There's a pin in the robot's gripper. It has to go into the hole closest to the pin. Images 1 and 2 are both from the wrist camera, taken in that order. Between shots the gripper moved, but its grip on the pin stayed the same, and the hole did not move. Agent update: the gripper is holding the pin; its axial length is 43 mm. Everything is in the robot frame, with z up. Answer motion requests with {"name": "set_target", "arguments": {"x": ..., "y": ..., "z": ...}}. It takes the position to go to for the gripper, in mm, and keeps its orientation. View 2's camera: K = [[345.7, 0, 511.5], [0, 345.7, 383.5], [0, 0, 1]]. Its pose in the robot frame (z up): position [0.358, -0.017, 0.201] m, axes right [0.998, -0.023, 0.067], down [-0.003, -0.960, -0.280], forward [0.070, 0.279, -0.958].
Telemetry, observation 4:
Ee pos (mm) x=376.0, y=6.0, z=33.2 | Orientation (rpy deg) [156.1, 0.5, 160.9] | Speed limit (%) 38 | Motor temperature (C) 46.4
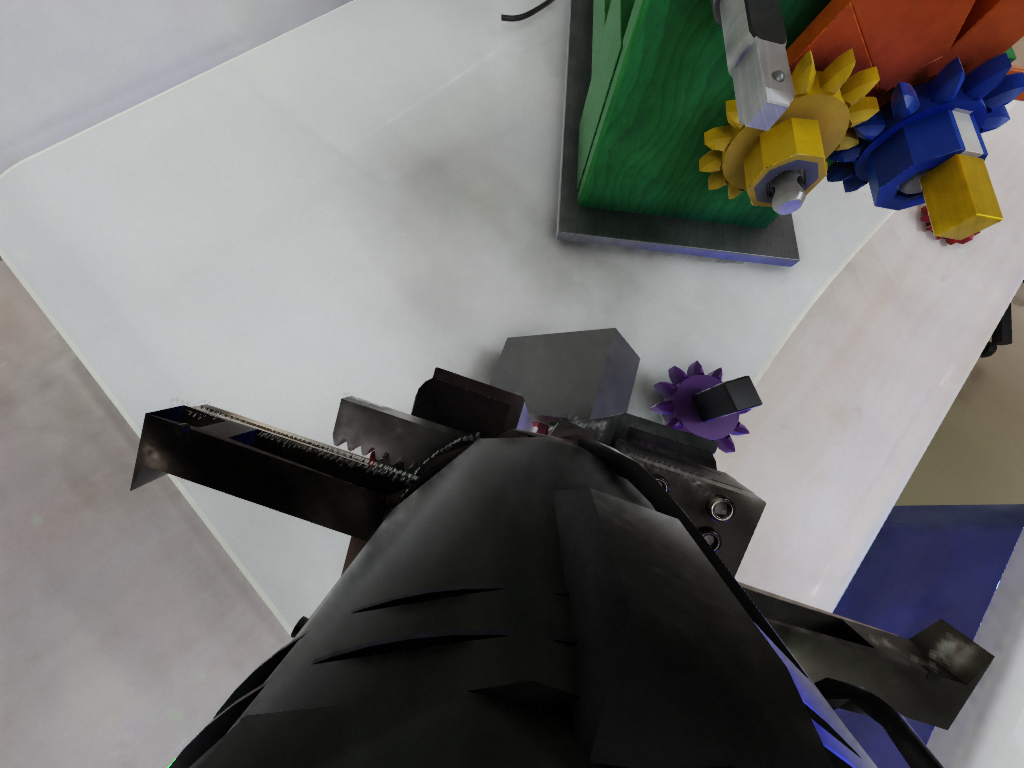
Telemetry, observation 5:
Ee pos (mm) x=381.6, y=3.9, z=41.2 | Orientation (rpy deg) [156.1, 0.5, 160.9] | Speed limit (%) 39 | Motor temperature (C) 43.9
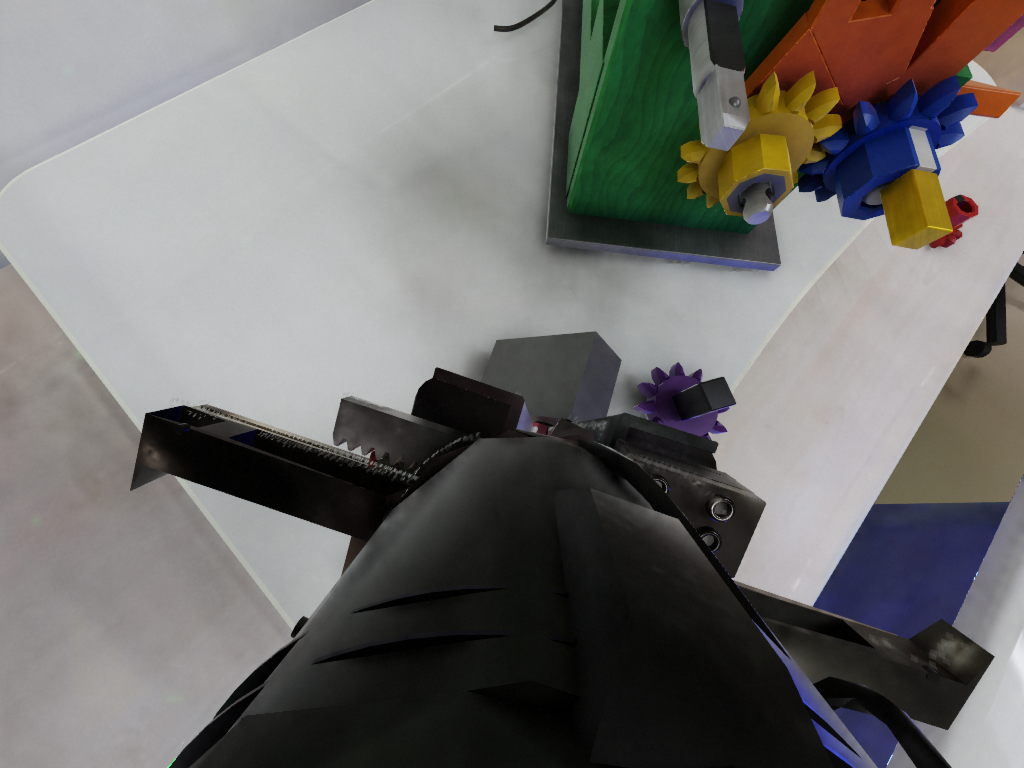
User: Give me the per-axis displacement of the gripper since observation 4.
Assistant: x=5.6, y=-2.1, z=8.0

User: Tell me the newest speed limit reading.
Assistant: 39%

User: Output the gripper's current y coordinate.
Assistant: 3.9
